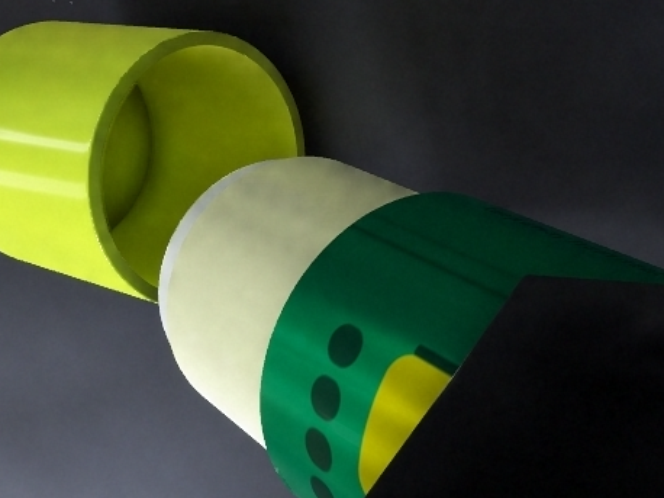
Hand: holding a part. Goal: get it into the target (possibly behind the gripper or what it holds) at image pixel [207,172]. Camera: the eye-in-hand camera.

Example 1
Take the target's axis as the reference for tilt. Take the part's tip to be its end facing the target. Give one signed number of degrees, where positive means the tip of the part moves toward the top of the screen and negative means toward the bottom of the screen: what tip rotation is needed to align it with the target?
-8

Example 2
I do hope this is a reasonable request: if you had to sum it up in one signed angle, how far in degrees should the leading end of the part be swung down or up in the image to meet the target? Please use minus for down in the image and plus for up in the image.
-8°

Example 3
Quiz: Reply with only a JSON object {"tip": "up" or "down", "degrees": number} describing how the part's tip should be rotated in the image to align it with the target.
{"tip": "down", "degrees": 8}

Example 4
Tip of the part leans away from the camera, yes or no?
Yes

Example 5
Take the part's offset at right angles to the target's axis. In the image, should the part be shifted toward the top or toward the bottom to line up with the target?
Toward the top

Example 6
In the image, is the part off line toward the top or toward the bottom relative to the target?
Toward the bottom

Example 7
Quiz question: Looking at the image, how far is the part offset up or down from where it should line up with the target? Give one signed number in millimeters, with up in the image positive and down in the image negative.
-9.2 mm

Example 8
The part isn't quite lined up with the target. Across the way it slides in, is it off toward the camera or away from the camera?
toward
